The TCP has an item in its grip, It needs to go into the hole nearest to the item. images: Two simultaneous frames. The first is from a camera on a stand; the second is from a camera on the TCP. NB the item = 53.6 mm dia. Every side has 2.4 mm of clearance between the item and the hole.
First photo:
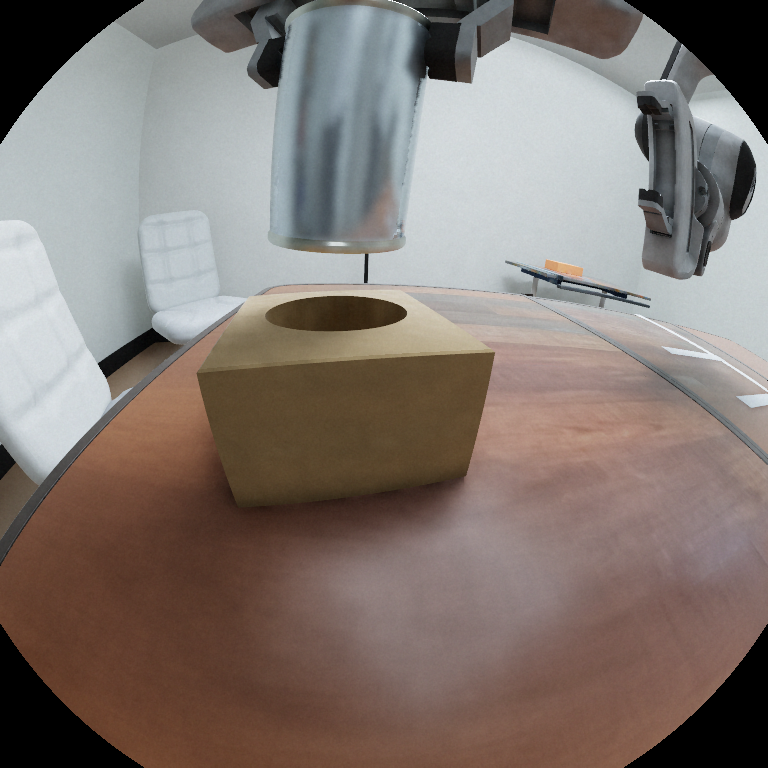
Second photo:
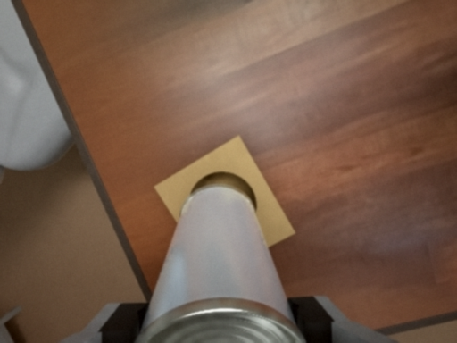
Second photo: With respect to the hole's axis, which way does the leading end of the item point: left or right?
left
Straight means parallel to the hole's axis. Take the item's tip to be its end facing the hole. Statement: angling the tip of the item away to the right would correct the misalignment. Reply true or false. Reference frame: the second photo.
true
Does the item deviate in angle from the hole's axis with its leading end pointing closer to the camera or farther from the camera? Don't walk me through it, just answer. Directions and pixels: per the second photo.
closer
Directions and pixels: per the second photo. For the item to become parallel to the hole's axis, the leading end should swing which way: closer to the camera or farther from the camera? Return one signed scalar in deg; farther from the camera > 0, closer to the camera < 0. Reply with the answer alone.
6
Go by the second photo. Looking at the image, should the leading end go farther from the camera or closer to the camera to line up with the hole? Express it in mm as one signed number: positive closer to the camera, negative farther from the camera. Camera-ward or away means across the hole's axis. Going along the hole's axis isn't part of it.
0
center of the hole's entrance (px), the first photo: [336, 309]
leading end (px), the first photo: [336, 237]
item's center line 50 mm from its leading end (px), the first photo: [348, 113]
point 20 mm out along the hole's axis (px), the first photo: [336, 261]
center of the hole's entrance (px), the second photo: [222, 205]
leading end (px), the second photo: [218, 218]
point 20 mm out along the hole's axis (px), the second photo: [219, 214]
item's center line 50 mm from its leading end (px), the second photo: [219, 274]
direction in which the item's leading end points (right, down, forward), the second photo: [-0.05, -0.30, 0.95]
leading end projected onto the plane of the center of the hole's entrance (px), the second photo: [222, 205]
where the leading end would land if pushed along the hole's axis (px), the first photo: [336, 309]
